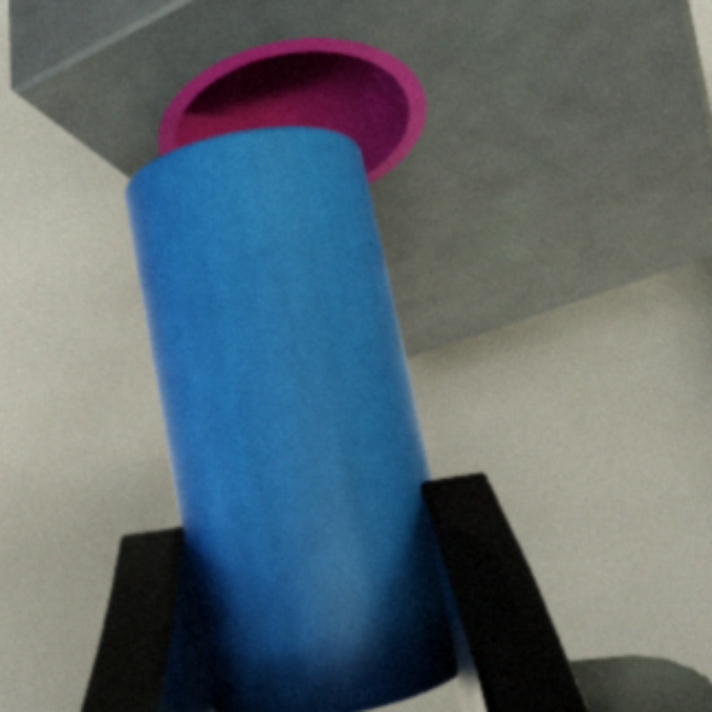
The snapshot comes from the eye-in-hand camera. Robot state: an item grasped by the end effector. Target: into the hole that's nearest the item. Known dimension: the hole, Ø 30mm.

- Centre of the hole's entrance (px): [293, 134]
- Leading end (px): [242, 171]
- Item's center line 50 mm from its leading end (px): [323, 585]
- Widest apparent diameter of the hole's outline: 237 px
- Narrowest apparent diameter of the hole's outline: 145 px
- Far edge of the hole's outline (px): [301, 198]
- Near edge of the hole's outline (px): [283, 54]
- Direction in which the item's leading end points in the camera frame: [-0.19, -0.97, 0.17]
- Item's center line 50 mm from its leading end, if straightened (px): [305, 583]
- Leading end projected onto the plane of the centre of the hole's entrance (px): [236, 134]
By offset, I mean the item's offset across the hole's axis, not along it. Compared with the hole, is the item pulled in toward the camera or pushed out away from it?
Pulled in
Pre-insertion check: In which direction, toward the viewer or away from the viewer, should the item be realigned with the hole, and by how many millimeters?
Away from the viewer, 1.9 mm
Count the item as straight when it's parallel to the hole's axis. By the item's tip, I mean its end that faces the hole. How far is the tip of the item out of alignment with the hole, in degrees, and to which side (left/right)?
2 degrees, left
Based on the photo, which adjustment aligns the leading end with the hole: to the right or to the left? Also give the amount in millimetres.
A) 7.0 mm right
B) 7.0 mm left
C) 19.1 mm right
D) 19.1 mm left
A
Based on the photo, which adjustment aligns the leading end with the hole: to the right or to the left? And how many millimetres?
Right, 7.0 mm
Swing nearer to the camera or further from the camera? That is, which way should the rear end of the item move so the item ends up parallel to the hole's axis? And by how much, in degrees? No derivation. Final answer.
Nearer, 16 degrees
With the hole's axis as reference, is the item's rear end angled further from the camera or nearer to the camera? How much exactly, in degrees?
Further, 16 degrees
